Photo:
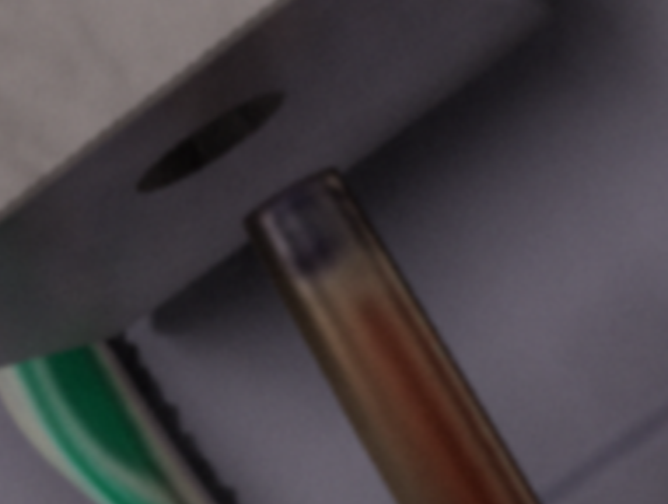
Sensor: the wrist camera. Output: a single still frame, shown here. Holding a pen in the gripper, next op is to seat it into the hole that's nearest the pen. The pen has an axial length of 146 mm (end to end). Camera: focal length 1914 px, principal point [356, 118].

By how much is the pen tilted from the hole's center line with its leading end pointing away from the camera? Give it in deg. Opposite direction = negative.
1
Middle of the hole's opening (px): [210, 143]
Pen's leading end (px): [288, 195]
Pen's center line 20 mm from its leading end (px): [412, 404]
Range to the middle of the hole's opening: 15.8 cm
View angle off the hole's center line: 78 degrees
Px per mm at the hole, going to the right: 12.2
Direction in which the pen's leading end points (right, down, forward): [-0.51, -0.84, 0.20]
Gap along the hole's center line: 6.8 mm
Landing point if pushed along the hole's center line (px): [245, 128]
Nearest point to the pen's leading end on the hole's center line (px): [254, 211]
